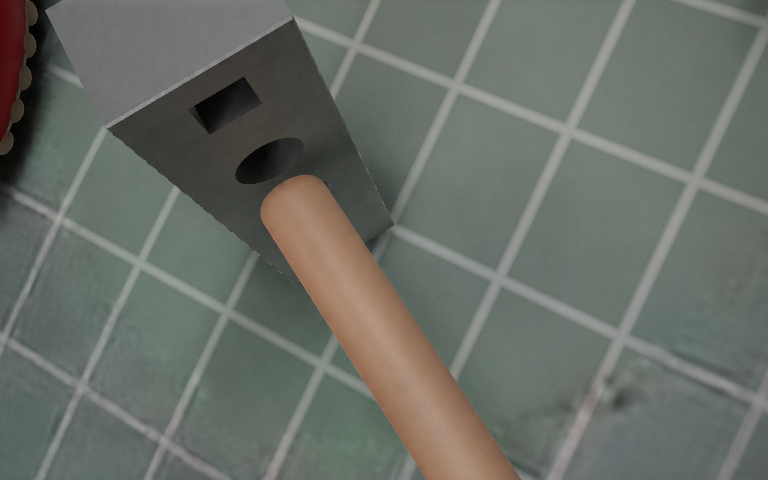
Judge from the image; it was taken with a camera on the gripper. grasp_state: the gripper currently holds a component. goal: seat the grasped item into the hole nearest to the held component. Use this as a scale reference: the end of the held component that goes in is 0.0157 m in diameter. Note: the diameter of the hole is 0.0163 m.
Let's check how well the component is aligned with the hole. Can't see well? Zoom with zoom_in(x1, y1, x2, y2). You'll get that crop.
zoom_in(110, 30, 480, 400)
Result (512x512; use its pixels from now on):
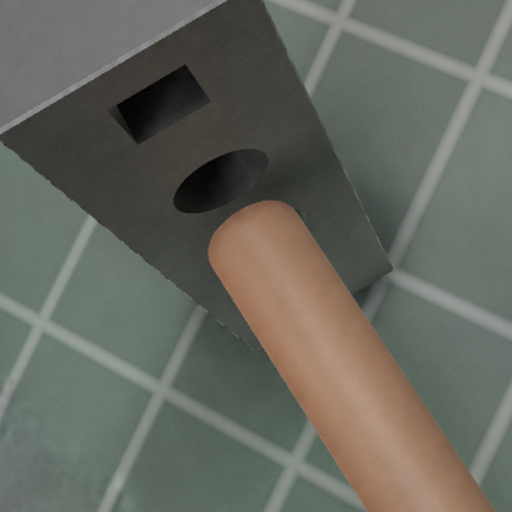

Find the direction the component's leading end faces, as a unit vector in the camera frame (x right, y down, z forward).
[-0.54, -0.80, 0.27]

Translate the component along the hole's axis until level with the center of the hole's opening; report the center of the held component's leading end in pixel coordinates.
(226, 192)

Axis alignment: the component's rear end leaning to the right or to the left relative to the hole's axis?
Right

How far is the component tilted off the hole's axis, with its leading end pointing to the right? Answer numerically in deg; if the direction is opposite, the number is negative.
-3

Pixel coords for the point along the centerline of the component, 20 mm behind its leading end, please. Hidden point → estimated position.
(309, 324)

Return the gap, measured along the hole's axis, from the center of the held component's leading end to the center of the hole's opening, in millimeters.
5.9

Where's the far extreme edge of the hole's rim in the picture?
(232, 201)

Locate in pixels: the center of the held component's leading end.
(243, 221)

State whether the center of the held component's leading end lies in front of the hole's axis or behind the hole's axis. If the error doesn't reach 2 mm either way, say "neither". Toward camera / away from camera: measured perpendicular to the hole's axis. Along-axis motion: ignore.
Behind

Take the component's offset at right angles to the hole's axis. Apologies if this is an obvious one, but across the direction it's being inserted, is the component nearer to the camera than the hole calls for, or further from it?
further

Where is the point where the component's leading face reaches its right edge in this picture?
(280, 198)

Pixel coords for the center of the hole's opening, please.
(221, 181)
